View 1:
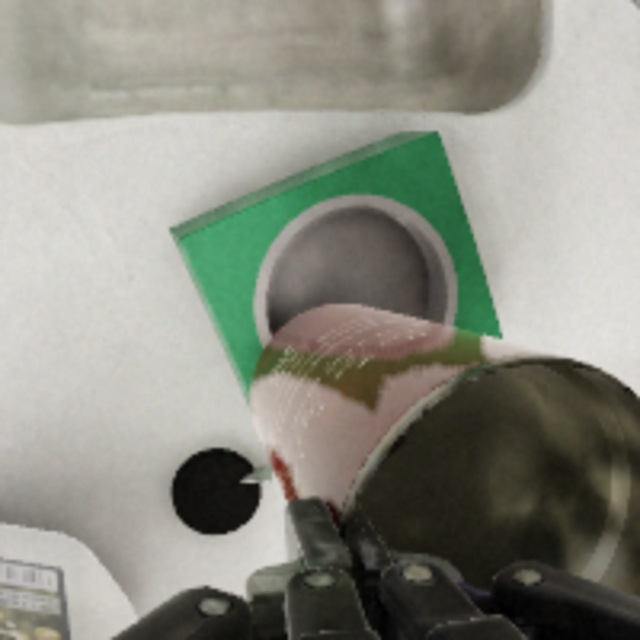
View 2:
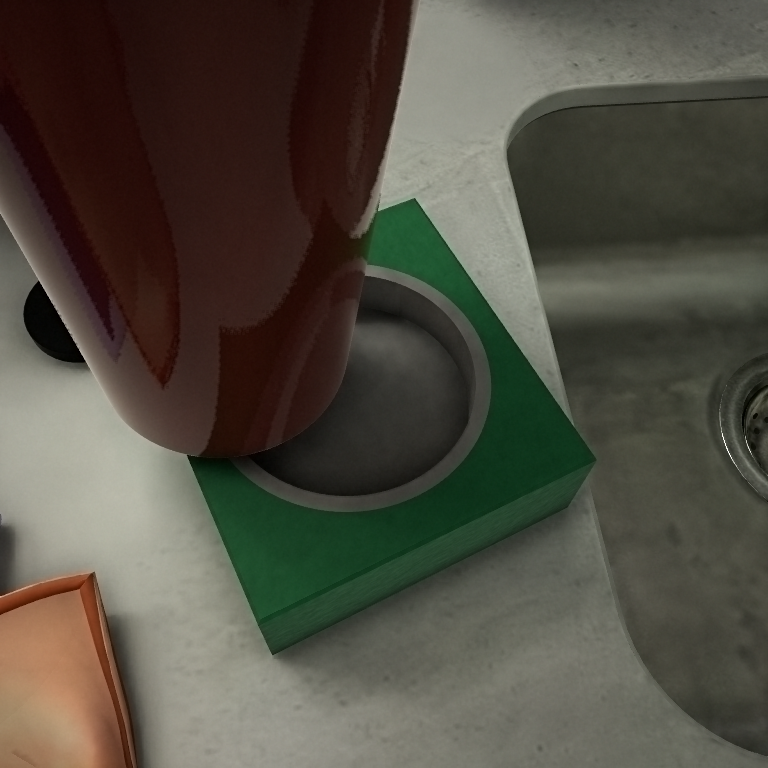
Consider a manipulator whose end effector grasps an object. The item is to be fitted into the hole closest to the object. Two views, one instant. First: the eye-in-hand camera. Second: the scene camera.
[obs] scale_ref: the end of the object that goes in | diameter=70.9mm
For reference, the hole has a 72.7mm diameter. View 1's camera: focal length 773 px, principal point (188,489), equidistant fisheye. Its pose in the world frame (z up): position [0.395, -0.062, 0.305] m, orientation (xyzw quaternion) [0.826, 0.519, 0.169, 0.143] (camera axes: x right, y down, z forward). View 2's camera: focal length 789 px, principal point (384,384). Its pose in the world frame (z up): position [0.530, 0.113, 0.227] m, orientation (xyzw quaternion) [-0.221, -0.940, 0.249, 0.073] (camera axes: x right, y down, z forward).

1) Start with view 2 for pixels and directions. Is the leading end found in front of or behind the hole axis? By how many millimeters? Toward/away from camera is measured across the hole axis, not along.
Behind, 12.4 mm
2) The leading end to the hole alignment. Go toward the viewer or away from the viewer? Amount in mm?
Toward, 12.4 mm
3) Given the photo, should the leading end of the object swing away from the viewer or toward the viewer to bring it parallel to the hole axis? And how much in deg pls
Away, 1 degree
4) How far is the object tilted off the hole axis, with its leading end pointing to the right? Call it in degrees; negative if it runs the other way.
-4
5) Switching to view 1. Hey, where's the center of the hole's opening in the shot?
(360,302)
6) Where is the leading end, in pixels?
(338,393)
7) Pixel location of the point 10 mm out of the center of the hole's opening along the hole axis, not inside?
(369,307)
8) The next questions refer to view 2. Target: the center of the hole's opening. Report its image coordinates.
(348,376)
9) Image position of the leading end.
(225,350)
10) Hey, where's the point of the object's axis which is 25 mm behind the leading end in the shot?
(217,296)
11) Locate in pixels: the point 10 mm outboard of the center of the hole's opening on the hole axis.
(347,357)
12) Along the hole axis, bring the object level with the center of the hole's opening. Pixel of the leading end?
(227,356)
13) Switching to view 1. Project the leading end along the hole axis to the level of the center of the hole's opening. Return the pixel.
(335,390)
